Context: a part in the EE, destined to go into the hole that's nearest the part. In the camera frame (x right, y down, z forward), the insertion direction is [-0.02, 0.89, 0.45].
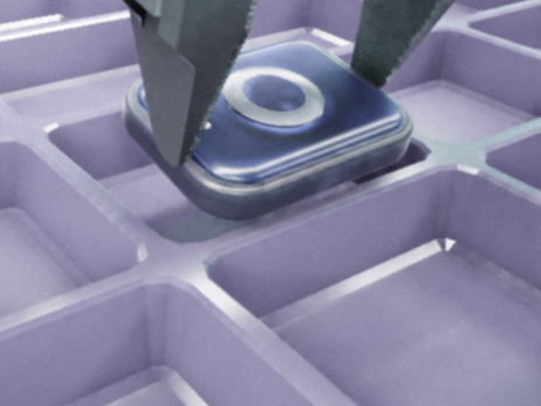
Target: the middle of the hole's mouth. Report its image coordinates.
(233, 140)
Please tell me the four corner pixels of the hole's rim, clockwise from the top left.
(34, 128), (269, 69), (441, 152), (177, 249)
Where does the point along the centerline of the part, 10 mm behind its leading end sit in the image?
(273, 95)
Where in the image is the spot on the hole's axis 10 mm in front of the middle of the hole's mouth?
(236, 97)
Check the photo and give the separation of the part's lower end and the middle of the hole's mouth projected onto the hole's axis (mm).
6.7
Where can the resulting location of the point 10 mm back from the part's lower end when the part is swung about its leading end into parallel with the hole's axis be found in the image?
(267, 90)
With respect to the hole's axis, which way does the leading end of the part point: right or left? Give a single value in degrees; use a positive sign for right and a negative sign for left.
-6
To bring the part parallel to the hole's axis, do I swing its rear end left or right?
left
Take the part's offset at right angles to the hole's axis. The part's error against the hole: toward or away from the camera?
Toward
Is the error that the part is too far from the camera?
No
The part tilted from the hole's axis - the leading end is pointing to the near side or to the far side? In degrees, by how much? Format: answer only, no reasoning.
11° to the far side
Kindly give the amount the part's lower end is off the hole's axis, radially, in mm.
12.5
